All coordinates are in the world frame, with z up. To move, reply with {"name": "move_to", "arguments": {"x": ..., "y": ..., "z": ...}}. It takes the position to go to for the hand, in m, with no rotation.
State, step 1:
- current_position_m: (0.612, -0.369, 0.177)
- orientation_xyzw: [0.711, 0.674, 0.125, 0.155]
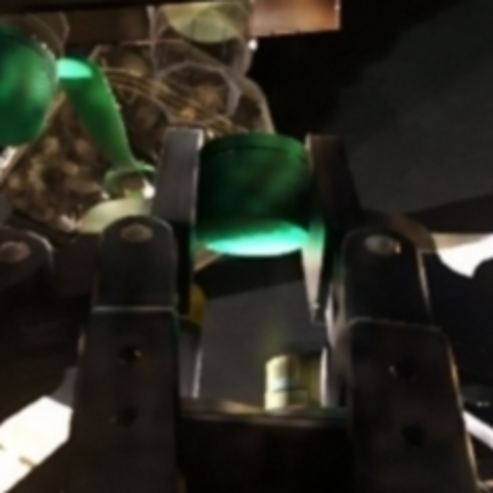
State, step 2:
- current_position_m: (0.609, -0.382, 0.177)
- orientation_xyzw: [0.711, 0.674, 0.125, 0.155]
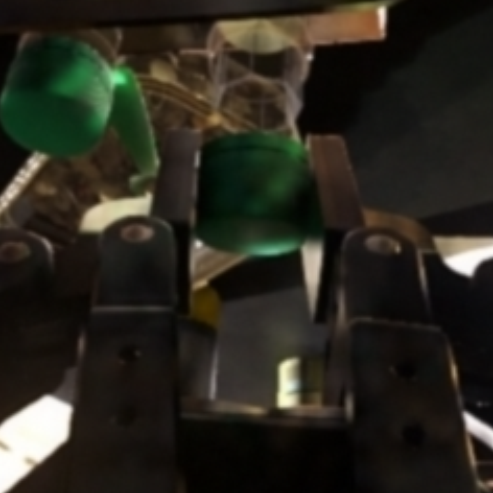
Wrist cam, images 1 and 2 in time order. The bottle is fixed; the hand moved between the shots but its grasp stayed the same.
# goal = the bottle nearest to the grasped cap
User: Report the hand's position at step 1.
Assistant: (0.612, -0.369, 0.177)

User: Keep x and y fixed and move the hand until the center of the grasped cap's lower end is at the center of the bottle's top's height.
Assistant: {"name": "move_to", "arguments": {"x": 0.609, "y": -0.382, "z": 0.162}}
